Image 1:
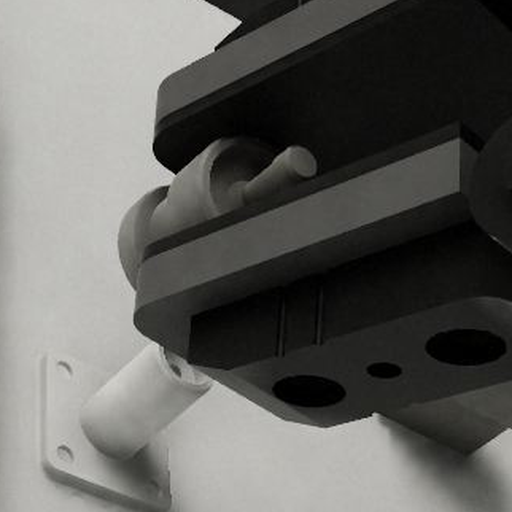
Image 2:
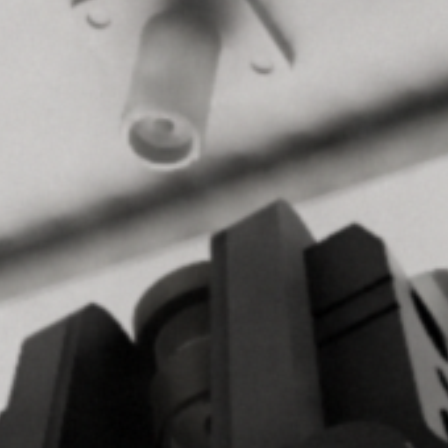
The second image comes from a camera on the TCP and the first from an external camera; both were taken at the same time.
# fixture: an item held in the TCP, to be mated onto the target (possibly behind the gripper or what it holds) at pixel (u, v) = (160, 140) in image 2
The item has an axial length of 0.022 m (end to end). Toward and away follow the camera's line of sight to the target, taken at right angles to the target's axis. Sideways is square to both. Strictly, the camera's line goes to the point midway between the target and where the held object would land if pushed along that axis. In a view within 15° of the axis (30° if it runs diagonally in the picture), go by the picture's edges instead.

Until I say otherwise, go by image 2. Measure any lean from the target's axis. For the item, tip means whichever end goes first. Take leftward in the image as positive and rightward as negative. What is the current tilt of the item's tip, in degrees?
15°

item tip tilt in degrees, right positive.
-15

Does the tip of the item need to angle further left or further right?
Further right

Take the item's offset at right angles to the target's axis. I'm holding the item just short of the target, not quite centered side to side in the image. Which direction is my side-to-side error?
Rightward.

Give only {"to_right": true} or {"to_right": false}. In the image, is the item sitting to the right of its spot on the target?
{"to_right": true}

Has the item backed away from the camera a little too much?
Yes

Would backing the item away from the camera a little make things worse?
Yes

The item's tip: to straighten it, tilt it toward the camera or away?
Toward, by 5°.

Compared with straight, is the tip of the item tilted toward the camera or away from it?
The tip is tilted 5° away from the camera.

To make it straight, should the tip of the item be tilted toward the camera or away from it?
The tip should be tilted 5° toward the camera.
